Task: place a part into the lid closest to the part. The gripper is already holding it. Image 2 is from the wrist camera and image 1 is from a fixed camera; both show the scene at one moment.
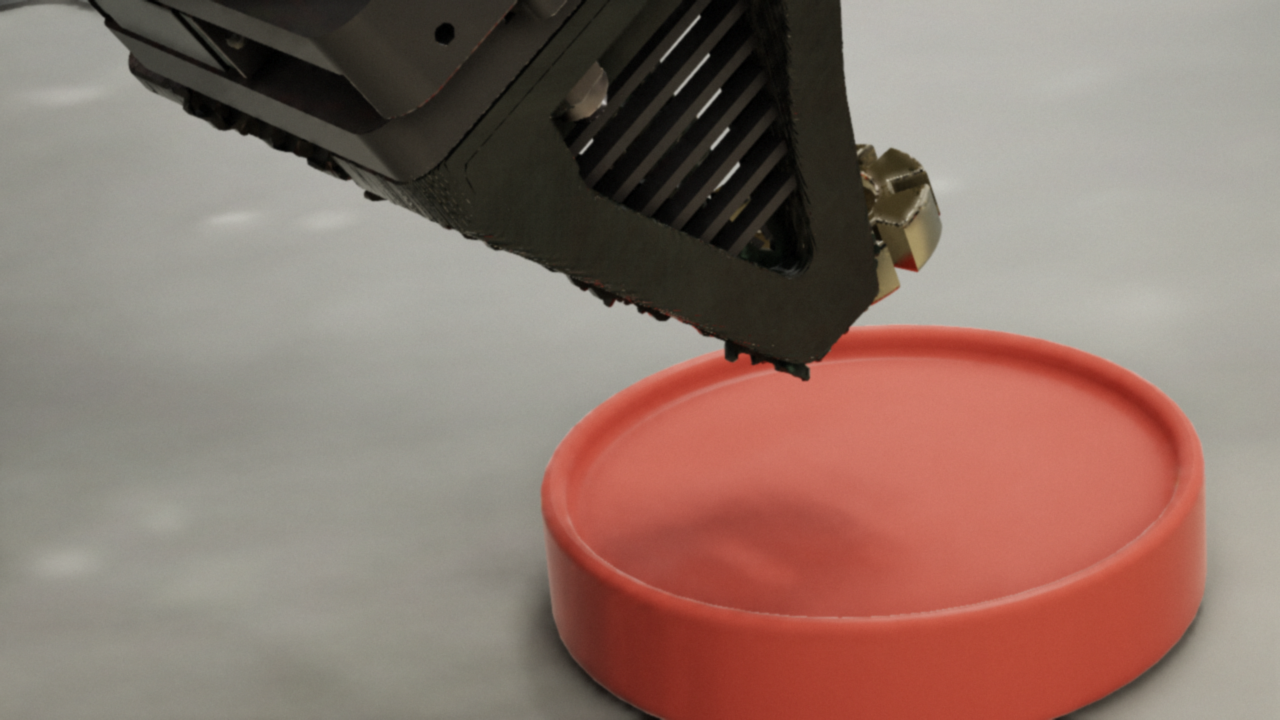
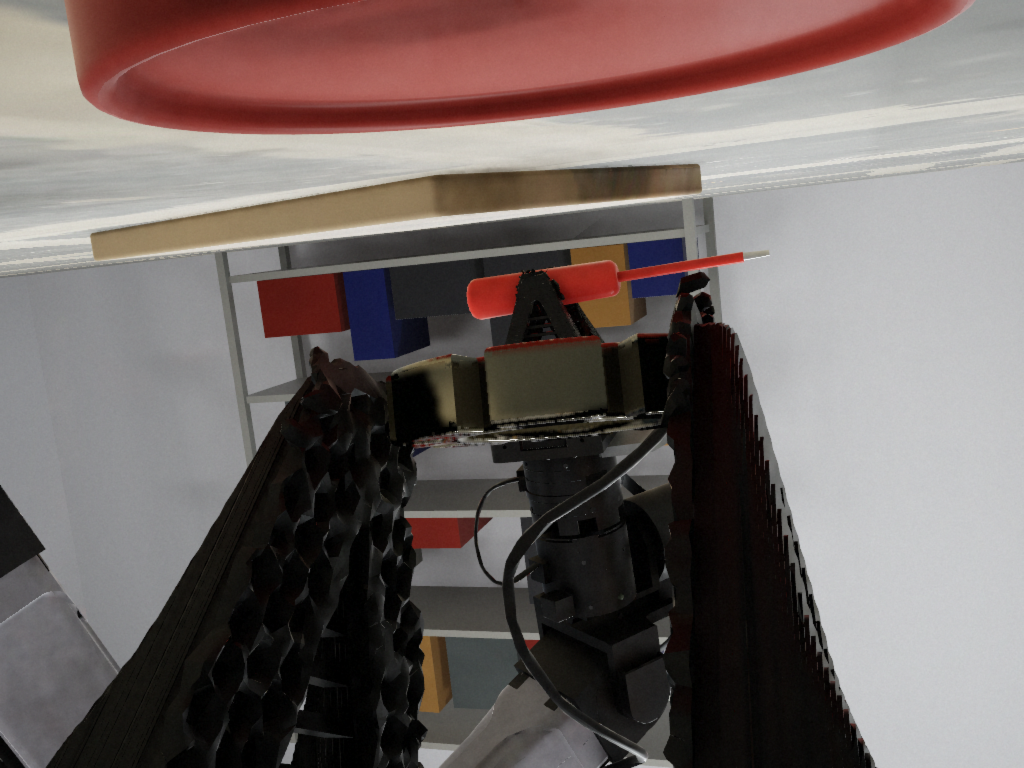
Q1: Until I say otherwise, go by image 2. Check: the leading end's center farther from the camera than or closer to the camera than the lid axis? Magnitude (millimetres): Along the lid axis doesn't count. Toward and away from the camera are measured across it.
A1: closer, 6 mm
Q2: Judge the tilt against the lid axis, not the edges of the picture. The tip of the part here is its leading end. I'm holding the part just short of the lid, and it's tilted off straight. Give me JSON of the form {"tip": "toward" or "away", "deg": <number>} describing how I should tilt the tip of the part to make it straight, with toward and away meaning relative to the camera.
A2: {"tip": "toward", "deg": 15}
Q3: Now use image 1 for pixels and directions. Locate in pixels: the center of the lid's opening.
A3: (868, 460)
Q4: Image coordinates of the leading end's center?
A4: (810, 262)
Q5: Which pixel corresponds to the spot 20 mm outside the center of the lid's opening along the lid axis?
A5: (860, 329)
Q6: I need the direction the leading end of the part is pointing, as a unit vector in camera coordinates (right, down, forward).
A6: [0.32, 0.82, 0.47]
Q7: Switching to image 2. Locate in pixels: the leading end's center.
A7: (555, 362)
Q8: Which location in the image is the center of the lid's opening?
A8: (526, 75)
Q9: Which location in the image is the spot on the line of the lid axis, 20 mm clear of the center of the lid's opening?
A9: (545, 256)
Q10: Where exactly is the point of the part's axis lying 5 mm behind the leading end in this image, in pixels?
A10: (560, 408)
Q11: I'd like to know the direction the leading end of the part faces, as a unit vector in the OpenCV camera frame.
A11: [-0.09, -0.99, 0.11]
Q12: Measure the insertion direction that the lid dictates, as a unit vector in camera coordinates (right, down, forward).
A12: [-0.11, -0.98, -0.15]
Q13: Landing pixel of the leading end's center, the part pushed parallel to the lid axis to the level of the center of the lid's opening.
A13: (525, 65)
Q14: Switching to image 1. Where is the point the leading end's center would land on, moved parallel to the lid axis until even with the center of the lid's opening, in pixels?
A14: (825, 470)
